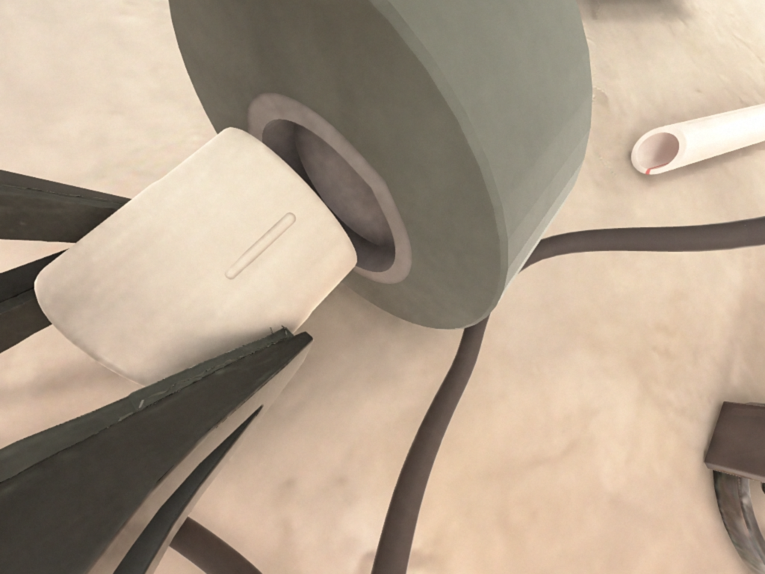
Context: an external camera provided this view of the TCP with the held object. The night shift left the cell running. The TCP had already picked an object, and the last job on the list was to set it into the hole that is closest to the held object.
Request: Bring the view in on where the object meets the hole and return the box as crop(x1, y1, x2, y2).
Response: crop(0, 0, 470, 470)
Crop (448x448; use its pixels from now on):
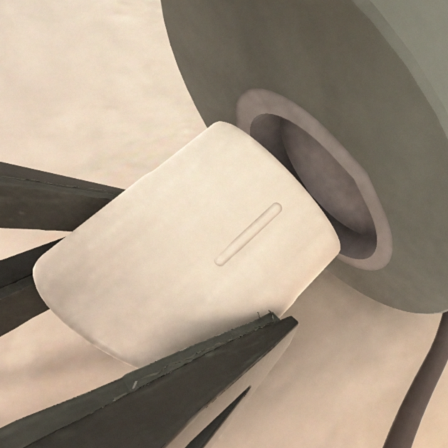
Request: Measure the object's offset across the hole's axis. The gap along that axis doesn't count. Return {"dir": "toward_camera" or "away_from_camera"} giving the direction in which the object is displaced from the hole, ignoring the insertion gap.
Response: {"dir": "away_from_camera"}
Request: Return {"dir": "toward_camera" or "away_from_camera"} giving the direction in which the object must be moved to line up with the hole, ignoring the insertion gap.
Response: {"dir": "toward_camera"}
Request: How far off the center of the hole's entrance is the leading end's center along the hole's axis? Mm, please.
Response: 4 mm
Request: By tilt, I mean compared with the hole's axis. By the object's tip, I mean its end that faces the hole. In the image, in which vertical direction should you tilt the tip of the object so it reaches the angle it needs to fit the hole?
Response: Down
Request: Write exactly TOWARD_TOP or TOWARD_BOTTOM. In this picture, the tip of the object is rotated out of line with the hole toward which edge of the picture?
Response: TOWARD_TOP
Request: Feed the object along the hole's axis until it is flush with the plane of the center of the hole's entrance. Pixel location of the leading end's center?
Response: (295, 186)
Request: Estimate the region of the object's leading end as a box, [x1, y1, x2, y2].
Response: [217, 118, 342, 251]
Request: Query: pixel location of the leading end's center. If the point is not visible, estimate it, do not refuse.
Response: (284, 196)
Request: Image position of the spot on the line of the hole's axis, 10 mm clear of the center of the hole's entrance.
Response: (285, 223)
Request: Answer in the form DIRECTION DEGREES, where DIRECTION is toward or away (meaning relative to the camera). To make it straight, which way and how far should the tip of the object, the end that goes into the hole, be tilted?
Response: away 7
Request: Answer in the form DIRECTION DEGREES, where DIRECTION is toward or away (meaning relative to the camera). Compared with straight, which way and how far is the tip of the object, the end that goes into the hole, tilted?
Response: toward 7
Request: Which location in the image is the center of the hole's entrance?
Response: (312, 199)
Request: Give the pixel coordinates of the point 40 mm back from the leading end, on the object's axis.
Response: (160, 311)
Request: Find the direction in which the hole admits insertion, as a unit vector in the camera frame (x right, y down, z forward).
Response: [0.63, -0.70, 0.34]
